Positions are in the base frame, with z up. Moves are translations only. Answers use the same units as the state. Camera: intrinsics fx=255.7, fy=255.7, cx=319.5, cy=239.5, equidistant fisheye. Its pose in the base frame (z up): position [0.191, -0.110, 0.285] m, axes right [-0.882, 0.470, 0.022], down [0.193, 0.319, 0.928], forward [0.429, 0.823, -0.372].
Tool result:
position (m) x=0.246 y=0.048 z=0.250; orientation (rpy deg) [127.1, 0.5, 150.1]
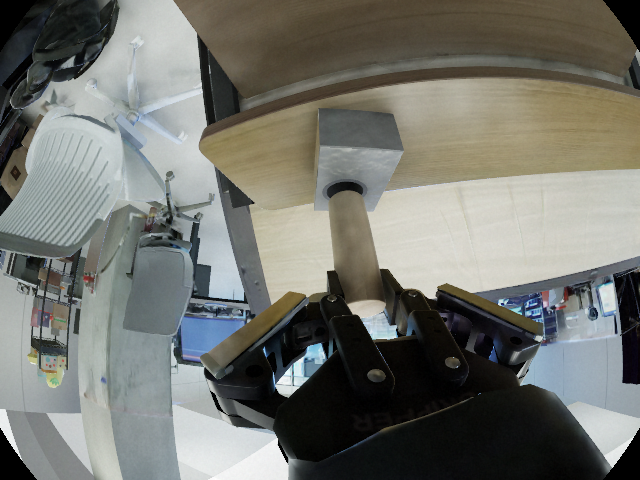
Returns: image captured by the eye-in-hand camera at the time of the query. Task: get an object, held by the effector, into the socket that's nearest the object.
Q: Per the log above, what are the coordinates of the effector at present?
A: x=0.246 y=0.048 z=0.250
